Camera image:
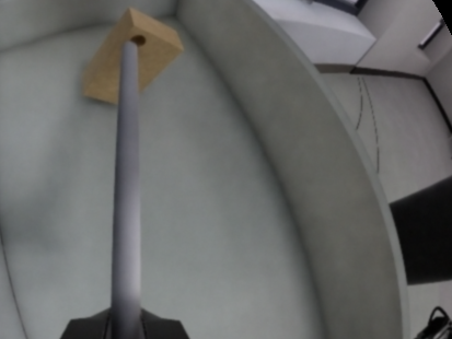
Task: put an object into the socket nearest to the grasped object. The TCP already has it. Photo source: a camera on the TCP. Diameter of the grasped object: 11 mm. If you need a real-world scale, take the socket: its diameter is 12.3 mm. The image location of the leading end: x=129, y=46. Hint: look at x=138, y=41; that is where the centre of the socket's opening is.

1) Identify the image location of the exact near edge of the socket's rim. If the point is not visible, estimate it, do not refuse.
x=136, y=35

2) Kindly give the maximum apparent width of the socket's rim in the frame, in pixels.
16 px

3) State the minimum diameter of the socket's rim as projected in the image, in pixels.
12 px

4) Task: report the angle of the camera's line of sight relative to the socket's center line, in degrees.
38.1°

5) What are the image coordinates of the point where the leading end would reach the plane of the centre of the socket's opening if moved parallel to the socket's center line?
x=127, y=37

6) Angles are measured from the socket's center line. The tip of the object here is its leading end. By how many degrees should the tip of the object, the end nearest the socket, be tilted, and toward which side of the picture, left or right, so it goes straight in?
5.8° to the left

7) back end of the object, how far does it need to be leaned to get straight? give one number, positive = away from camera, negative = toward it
+9.0°

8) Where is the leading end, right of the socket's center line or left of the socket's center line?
Left

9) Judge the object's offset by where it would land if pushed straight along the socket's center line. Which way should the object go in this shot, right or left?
It should go right.

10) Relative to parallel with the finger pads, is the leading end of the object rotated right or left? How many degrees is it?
Left, 0.1°

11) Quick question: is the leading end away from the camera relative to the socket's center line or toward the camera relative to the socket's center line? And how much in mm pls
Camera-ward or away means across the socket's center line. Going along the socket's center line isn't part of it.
Toward, 5.5 mm
